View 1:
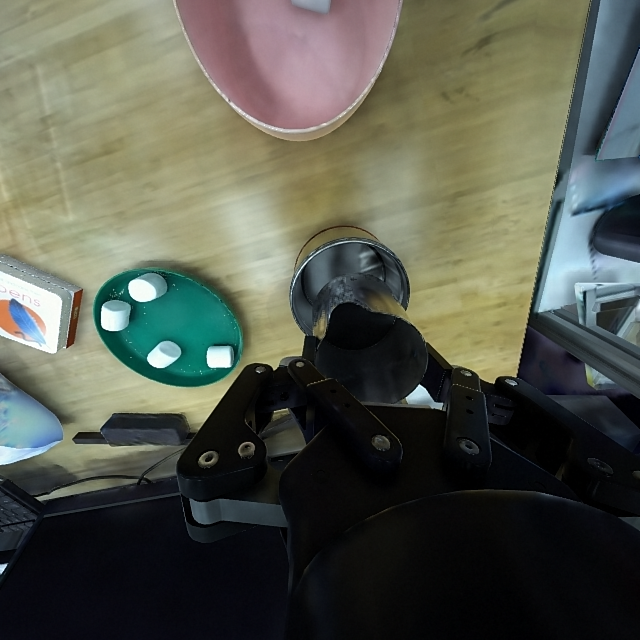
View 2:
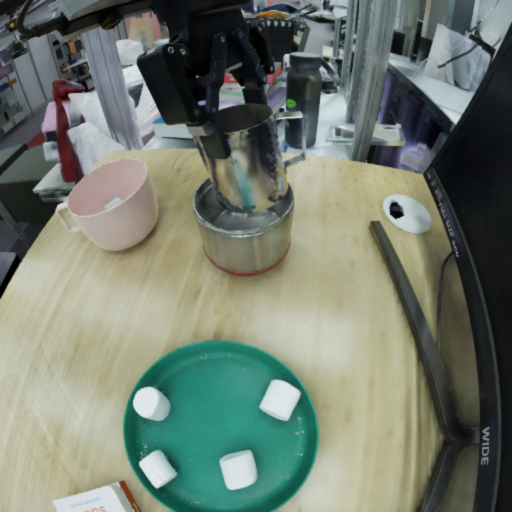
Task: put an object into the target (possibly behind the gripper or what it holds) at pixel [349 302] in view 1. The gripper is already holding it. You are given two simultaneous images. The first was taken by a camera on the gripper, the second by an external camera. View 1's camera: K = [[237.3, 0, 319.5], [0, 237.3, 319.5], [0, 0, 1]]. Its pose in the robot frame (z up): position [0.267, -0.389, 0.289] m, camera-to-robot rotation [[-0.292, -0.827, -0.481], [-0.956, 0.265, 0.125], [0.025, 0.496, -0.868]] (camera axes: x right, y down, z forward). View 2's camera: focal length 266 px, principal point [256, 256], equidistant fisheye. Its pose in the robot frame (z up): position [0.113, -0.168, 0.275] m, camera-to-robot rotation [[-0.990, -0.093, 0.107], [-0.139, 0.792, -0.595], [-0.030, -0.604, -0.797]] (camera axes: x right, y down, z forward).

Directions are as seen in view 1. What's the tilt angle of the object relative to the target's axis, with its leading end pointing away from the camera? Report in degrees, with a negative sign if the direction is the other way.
8
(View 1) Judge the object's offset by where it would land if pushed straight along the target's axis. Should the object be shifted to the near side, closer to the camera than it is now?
Yes
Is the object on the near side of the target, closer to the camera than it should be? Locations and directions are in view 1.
No
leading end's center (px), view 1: [354, 314]
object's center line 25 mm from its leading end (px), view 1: [357, 325]
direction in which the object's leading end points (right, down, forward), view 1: [0.02, -0.38, 0.92]
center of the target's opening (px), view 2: [242, 194]
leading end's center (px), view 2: [251, 188]
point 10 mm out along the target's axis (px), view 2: [242, 187]
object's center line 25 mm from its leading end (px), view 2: [247, 170]
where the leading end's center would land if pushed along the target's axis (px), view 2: [251, 194]
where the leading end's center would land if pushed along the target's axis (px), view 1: [353, 310]
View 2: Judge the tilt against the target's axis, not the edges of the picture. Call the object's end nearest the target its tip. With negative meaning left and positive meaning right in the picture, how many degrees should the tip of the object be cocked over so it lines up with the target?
-8°
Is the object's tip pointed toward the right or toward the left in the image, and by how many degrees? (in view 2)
Toward the right, 8°
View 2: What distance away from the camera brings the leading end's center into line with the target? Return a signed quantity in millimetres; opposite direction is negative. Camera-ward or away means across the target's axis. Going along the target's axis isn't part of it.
1
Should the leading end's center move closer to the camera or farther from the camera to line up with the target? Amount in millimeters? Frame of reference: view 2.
1 mm farther
